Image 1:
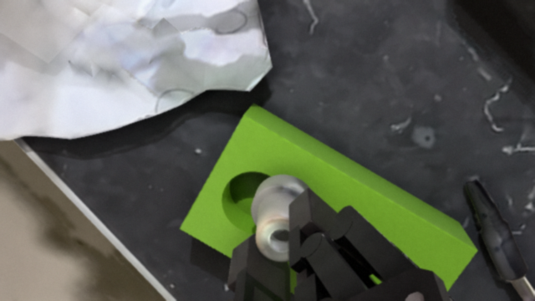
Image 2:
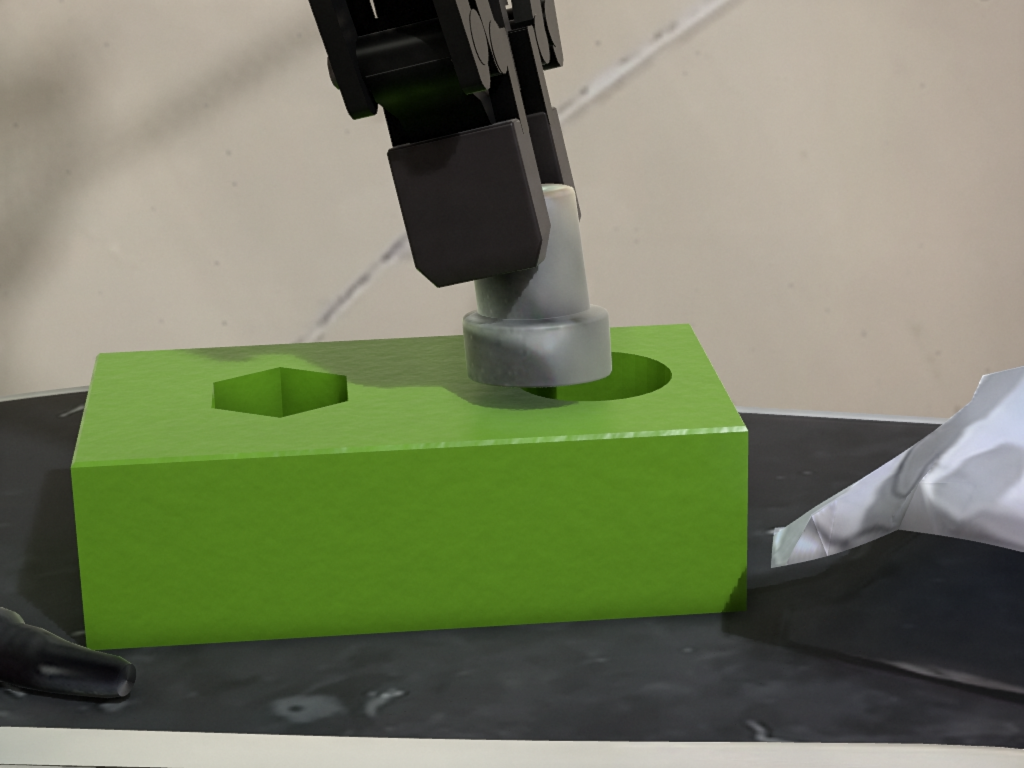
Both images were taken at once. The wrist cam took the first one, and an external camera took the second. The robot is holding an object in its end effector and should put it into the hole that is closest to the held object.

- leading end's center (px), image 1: (285, 201)
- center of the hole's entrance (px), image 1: (254, 203)
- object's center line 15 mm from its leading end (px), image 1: (278, 222)
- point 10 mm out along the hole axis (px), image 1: (251, 213)
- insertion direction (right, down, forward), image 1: [0.10, -0.23, 0.97]
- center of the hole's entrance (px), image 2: (592, 375)
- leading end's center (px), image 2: (539, 375)
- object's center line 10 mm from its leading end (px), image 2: (537, 305)
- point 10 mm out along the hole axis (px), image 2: (591, 309)
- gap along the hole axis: 2.8 mm
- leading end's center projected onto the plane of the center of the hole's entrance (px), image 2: (539, 394)
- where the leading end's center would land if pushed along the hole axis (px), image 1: (285, 198)
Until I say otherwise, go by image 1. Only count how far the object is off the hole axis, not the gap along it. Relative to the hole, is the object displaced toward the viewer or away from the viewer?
Toward the viewer
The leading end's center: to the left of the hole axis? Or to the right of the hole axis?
right
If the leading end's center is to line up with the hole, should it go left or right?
left
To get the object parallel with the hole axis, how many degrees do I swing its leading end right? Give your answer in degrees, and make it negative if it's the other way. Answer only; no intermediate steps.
-2
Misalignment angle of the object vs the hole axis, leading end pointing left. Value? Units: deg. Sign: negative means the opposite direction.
-2
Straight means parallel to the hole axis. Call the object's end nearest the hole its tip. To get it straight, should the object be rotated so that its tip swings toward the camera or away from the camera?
Away from the camera
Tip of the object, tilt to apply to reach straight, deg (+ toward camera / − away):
-8°
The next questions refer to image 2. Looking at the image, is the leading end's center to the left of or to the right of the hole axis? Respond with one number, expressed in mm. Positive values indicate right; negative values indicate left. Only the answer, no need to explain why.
-7.5
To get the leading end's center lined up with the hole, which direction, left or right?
right
